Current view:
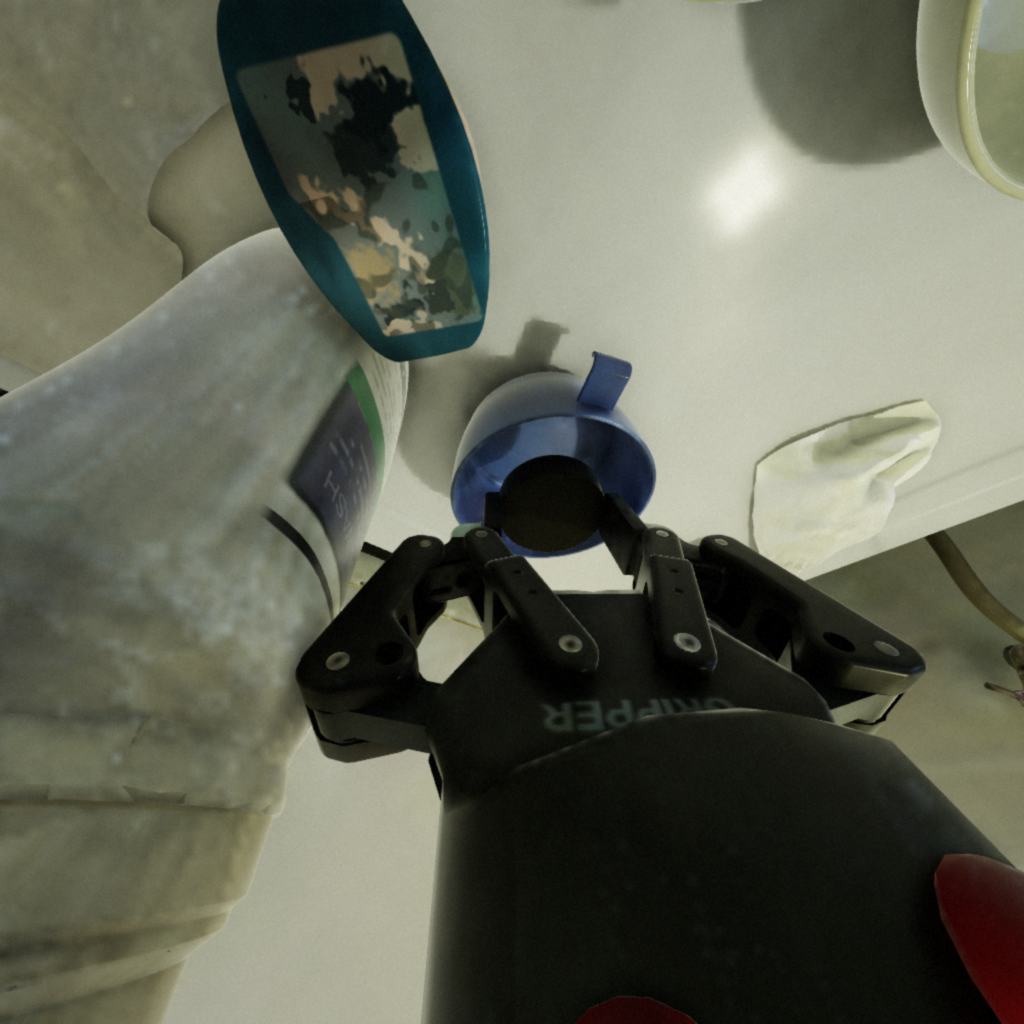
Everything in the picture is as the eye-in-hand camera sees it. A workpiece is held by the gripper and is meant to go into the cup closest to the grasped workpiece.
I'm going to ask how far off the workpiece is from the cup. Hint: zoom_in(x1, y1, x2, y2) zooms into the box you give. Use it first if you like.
zoom_in(360, 270, 780, 690)
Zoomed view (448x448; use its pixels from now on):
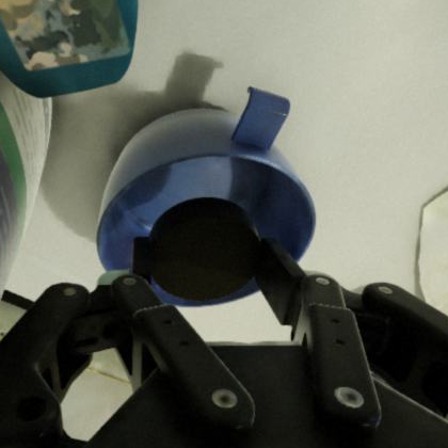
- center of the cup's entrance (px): (205, 246)
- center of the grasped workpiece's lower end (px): (201, 242)
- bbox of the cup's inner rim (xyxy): [100, 156, 311, 306]
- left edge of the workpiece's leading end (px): (149, 251)
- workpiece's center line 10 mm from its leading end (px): (204, 256)
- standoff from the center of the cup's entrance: 7 mm
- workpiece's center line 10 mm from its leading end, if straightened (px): (204, 258)
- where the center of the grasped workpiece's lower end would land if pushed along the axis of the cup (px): (199, 231)
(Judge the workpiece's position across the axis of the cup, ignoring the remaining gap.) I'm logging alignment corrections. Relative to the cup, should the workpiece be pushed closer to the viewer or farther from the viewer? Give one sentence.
It should be pushed farther from the viewer.
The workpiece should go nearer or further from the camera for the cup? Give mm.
Further, 11 mm.
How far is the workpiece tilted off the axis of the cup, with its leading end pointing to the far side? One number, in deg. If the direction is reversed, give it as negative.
6
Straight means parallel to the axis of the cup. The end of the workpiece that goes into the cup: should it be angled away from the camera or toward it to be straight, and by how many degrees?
Toward the camera, 6°
